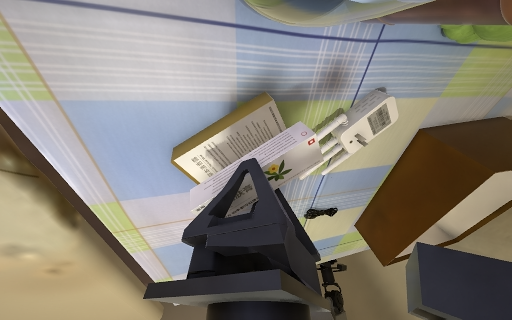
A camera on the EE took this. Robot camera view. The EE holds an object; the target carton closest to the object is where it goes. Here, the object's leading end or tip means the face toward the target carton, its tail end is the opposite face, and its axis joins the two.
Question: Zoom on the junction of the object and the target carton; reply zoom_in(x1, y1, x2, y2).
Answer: zoom_in(130, 30, 370, 270)
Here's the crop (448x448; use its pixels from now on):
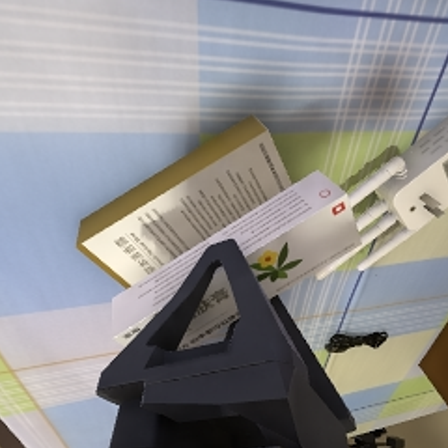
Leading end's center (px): [227, 256]
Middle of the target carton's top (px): [193, 223]
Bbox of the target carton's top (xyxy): [74, 129, 299, 296]
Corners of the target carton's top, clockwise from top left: [74, 247], [268, 129], [299, 201], [134, 296]
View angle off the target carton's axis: 35°
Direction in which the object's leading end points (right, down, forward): [-0.30, -0.57, 0.77]
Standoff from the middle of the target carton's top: 49.8 mm
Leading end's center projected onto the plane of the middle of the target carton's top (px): [210, 209]
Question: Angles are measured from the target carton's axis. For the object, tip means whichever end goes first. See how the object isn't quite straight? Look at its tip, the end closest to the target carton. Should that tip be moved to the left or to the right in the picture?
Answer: Right
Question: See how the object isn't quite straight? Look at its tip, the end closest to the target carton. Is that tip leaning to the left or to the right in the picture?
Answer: Left
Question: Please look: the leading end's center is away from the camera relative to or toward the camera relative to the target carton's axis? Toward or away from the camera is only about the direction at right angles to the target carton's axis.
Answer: Toward
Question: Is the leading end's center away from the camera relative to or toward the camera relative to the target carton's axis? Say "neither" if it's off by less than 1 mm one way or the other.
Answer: Toward
